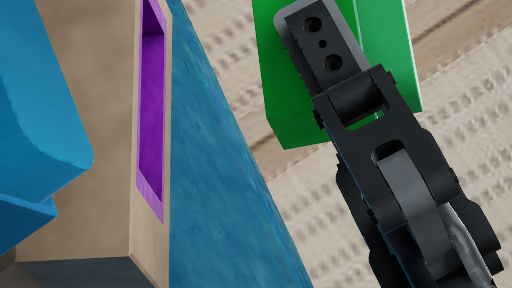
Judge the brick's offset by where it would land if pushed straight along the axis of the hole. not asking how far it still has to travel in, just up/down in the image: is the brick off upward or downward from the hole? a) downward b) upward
b

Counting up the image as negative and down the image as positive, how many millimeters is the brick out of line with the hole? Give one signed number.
-12 mm

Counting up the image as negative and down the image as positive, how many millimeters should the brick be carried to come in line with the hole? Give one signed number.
+12 mm

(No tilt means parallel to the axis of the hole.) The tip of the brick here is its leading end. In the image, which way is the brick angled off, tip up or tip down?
Tip down

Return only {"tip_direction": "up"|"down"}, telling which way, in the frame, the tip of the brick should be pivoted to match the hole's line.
{"tip_direction": "up"}

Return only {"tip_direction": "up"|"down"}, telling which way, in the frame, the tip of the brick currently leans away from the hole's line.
{"tip_direction": "down"}

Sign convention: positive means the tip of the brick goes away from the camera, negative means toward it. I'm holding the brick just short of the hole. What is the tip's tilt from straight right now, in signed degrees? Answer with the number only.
1.6

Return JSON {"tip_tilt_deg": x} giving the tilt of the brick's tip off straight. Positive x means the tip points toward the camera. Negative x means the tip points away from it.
{"tip_tilt_deg": -1.6}

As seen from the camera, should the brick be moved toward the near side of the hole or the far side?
near
